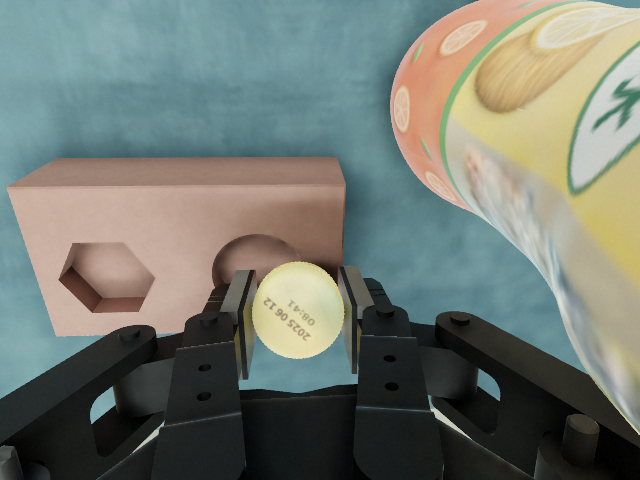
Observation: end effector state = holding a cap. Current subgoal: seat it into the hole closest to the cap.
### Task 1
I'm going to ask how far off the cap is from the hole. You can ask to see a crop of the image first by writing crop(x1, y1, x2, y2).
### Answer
crop(130, 150, 450, 470)
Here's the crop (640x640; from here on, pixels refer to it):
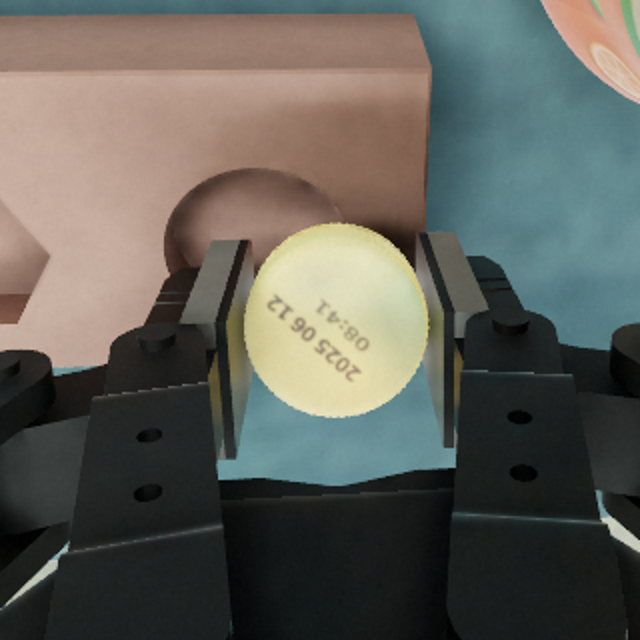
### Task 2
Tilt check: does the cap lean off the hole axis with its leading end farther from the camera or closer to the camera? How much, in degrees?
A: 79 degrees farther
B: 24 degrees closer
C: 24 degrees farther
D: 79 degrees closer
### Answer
C
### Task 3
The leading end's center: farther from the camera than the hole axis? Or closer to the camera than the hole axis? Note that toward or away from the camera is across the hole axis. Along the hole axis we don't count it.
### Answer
Farther
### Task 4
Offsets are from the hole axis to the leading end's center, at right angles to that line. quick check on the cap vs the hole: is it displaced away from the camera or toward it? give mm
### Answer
away from the camera, 5 mm
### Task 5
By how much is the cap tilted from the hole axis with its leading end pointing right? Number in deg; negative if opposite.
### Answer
2
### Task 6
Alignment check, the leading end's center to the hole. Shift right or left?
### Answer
Left
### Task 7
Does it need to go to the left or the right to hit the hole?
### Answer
left
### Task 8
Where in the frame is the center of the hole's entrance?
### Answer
[258, 251]
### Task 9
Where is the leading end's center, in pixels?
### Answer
[336, 308]
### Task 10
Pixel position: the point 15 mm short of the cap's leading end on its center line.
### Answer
[336, 326]
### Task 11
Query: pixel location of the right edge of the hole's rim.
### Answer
[350, 255]
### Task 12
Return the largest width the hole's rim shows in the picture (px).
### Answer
188 px
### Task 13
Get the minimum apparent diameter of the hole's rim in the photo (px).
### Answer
158 px
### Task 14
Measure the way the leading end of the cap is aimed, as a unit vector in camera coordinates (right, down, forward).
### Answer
[-0.05, -0.05, 1.00]
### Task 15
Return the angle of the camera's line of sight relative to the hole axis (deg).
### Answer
32 degrees
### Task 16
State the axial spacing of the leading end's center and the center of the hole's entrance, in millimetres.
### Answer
10 mm
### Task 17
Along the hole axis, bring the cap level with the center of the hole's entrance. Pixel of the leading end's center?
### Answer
[336, 278]
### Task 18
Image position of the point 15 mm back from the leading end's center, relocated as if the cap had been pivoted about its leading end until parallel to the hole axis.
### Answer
[337, 361]
